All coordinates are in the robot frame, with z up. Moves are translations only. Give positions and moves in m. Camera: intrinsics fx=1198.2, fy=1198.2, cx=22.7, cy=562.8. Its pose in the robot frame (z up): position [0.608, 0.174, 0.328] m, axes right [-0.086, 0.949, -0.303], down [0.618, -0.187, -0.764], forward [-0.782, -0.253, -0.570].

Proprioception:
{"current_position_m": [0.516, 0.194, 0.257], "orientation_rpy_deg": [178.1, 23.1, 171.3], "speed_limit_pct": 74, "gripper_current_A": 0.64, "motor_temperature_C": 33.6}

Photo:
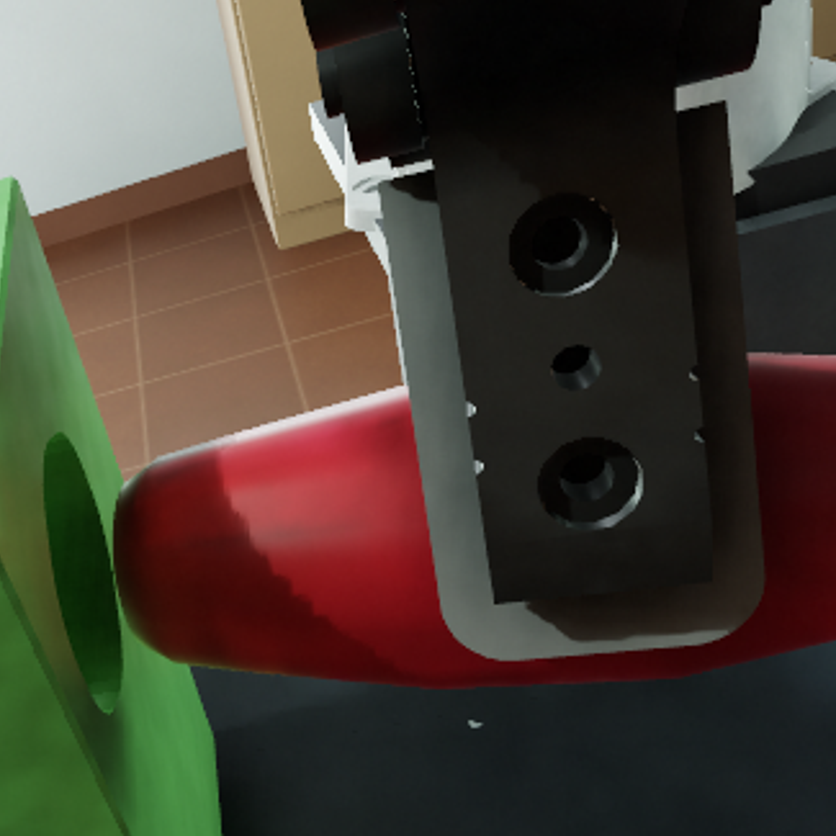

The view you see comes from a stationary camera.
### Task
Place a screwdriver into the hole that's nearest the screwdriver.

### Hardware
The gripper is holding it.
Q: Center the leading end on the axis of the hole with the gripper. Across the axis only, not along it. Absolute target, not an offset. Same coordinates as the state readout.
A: [0.521, 0.194, 0.261]
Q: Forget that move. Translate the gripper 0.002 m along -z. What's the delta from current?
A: [0.000, 0.000, -0.002]
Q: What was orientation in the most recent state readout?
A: [178.1, 23.1, 171.3]
